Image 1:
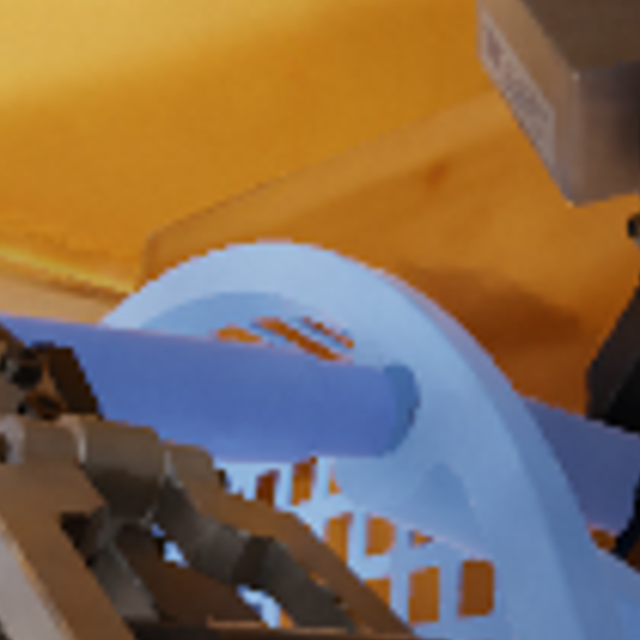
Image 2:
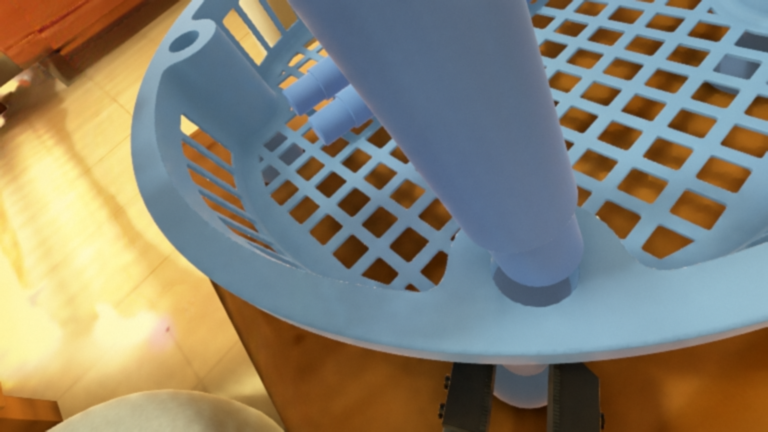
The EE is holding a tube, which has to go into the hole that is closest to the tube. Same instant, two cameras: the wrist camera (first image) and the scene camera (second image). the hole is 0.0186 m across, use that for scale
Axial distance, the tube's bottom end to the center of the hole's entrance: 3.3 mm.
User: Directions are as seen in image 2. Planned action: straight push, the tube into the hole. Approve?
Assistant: No. Tilt the tube's tail end 16 degrees right, pivoting on its leading end. Move the tube 0.7 mm left and 2.6 mm to the near side. Then slide it straight in.
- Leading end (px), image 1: (365, 411)
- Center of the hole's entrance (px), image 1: (387, 409)
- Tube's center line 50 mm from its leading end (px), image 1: (157, 395)
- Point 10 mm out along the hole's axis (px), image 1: (346, 396)
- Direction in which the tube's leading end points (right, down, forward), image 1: [0.67, 0.16, 0.72]
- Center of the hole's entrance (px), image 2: (533, 266)
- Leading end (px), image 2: (538, 250)
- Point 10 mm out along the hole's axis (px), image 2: (535, 246)
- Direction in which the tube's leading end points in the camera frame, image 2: [0.52, 0.51, 0.69]
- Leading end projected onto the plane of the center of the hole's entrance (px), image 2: (537, 256)
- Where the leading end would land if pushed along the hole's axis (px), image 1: (379, 415)
